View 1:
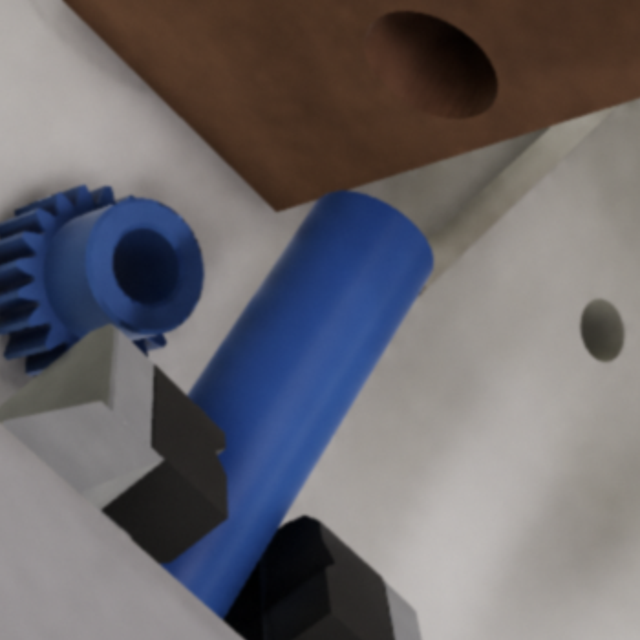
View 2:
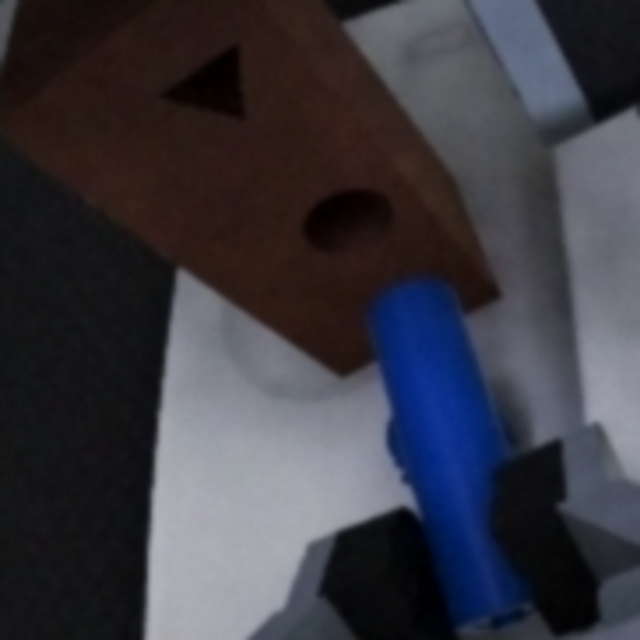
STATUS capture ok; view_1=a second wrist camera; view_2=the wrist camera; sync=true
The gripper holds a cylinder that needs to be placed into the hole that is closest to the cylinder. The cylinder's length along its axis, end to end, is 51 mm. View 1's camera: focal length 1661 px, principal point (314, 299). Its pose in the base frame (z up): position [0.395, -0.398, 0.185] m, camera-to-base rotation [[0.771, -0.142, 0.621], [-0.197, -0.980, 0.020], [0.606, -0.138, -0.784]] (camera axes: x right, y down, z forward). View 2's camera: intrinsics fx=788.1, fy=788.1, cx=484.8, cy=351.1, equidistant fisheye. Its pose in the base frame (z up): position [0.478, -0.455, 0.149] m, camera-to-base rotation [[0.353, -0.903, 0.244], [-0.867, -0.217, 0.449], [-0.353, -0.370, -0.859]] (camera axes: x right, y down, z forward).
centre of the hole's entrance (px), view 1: (429, 66)
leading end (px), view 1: (375, 234)
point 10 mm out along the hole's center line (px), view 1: (391, 130)
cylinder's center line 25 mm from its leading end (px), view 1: (260, 416)
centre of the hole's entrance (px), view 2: (349, 223)
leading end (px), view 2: (411, 304)
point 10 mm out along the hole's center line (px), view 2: (362, 268)
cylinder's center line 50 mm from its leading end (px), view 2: (507, 618)
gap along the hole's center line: 19.7 mm
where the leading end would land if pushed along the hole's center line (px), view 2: (381, 212)
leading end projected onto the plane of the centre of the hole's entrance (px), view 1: (451, 104)

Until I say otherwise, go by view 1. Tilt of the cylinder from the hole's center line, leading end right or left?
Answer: right

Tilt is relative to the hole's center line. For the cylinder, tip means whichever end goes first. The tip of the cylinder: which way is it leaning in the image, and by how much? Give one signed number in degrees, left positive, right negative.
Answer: -2°

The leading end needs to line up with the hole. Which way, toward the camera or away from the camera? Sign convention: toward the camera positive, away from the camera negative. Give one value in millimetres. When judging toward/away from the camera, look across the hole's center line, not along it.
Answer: 3.9

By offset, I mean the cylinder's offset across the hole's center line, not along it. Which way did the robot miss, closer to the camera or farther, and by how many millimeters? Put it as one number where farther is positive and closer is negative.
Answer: +3.9 mm
